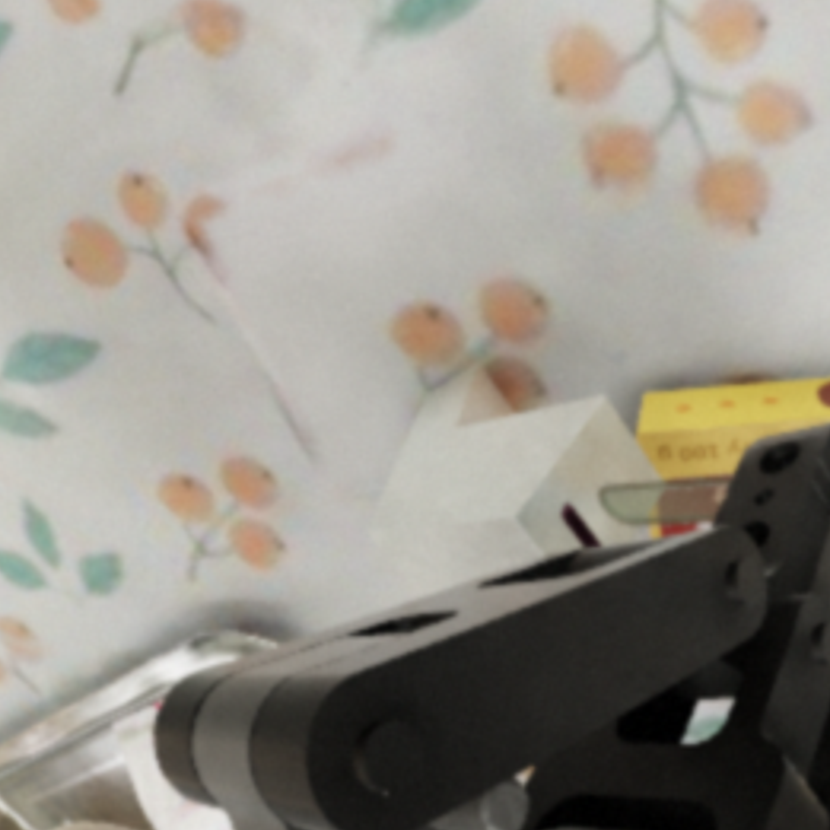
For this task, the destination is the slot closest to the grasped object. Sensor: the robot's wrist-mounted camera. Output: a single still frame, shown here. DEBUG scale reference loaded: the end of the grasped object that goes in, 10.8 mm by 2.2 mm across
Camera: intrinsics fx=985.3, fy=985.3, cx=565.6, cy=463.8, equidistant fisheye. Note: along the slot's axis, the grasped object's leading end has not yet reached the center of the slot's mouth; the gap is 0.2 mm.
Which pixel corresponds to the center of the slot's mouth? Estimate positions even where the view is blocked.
(583, 534)
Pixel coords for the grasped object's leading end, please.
(603, 507)
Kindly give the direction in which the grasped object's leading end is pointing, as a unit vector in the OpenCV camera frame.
[-0.68, 0.09, 0.72]
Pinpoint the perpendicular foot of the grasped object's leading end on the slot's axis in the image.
(584, 534)
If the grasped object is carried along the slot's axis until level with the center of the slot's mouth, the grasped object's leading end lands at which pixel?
(603, 507)
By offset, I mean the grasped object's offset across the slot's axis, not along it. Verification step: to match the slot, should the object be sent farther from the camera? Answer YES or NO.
NO
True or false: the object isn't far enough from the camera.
False
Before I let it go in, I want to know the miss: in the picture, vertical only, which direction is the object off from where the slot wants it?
Up
